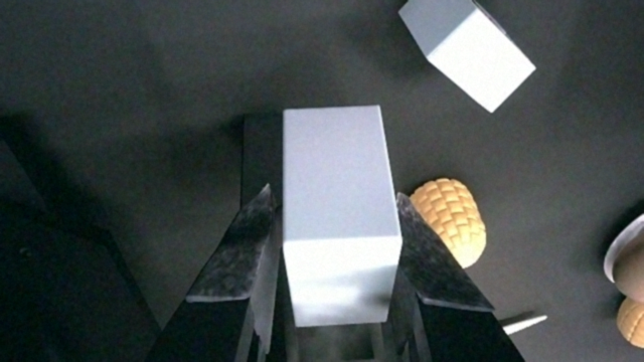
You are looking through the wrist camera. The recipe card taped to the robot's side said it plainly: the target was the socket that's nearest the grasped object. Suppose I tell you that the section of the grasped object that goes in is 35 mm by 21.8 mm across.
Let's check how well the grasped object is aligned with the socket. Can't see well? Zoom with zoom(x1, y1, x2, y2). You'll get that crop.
zoom(140, 12, 490, 362)
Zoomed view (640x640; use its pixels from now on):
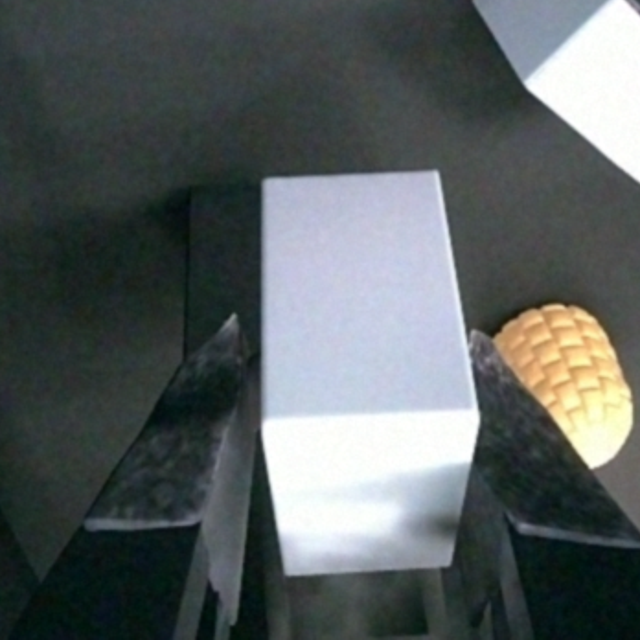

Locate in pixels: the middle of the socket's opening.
(356, 527)

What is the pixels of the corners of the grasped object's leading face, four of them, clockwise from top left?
(281, 352), (421, 345), (451, 571), (284, 580)

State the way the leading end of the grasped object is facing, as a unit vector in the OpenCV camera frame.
[0.02, 0.62, 0.79]

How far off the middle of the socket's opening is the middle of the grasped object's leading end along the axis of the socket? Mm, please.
19.8 mm

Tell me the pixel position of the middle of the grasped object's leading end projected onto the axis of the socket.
(365, 443)

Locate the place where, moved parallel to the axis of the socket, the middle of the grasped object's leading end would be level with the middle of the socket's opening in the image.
(350, 536)

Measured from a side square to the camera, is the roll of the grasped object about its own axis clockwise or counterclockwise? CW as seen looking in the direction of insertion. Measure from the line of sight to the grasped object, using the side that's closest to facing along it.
counterclockwise

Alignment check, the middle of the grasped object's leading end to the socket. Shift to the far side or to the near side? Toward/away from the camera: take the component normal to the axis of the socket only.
far side

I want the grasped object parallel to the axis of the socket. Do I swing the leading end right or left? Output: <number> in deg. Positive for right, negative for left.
-3

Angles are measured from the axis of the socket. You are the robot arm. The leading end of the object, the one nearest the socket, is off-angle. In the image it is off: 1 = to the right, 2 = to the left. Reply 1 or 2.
1

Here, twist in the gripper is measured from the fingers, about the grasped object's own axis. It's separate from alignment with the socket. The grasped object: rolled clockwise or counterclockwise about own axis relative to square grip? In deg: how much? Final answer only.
counterclockwise, 3 degrees

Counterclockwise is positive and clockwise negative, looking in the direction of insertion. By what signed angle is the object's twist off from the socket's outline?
-3°

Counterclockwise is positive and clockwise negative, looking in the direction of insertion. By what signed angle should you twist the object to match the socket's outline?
+3°

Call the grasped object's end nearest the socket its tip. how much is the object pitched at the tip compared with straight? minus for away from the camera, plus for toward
-10°
